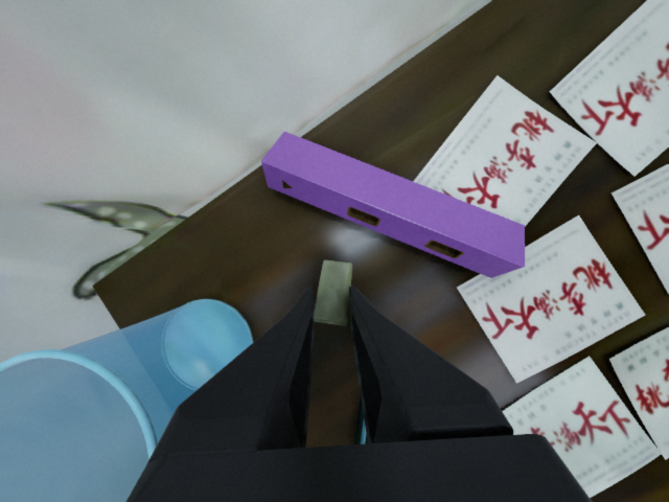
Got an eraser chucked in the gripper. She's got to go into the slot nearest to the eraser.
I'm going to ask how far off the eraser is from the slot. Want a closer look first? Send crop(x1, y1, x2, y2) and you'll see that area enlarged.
crop(260, 200, 440, 380)
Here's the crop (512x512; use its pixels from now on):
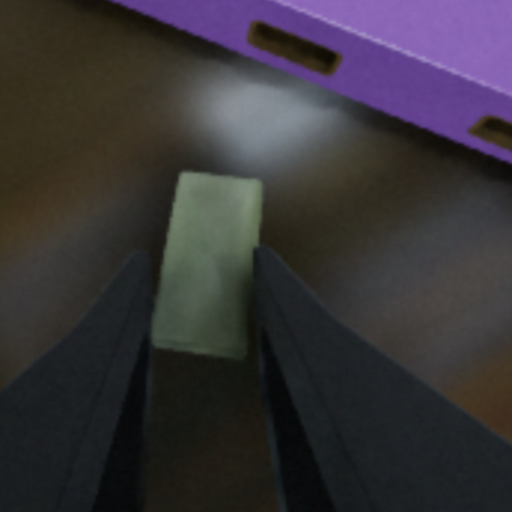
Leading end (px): (221, 181)
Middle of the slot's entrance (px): (293, 48)
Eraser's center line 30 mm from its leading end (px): (201, 318)
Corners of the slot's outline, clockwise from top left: (257, 21), (339, 54), (327, 75), (250, 43)
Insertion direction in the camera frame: [0.37, -0.83, 0.41]
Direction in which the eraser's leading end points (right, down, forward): [0.14, -0.85, 0.51]
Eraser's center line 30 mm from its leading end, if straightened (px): (166, 311)
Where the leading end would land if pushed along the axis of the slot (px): (276, 52)

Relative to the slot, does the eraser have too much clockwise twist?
No.

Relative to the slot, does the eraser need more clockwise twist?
Yes.

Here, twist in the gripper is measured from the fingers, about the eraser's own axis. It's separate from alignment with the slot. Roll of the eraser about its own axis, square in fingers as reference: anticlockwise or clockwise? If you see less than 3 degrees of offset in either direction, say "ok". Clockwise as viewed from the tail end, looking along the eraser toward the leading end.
ok

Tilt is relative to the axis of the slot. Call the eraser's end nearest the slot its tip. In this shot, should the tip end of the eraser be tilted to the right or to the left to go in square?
It should be tilted to the right.

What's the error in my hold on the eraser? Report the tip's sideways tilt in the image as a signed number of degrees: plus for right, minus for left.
-13°

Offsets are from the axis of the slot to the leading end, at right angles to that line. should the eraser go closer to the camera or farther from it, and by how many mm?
closer to the camera, 4 mm

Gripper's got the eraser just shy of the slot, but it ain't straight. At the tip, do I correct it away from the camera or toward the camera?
Toward

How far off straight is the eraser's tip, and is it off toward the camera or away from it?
7°, away from the camera

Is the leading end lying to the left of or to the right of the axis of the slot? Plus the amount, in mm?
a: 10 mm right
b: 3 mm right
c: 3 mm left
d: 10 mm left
c
